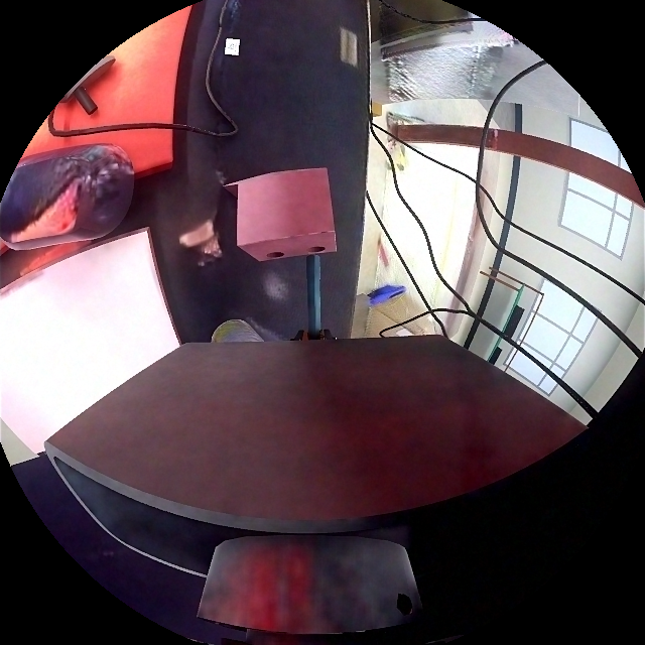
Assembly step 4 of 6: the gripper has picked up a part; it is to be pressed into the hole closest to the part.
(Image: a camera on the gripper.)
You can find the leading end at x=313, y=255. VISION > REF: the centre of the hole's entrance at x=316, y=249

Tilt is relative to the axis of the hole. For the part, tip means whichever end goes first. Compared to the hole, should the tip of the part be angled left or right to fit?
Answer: Left.
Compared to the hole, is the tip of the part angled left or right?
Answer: Right.
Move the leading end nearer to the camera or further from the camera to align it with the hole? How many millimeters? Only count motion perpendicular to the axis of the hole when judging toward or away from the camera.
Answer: Hard to tell from this view: somewhere between 11 mm nearer and 1 mm further. I'd look again from closer, or from another side.
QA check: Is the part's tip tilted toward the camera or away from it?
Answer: The tip is tilted 4° away from the camera.
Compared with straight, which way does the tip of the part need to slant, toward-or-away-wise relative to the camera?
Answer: Toward the camera
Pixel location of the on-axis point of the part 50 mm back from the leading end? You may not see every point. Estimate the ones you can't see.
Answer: x=314, y=315
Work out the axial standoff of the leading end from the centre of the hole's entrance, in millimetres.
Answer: 5 mm
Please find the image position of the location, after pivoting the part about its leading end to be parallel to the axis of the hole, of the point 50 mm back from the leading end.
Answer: x=318, y=315
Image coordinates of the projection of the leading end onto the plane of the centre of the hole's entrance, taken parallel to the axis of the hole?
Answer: x=312, y=249
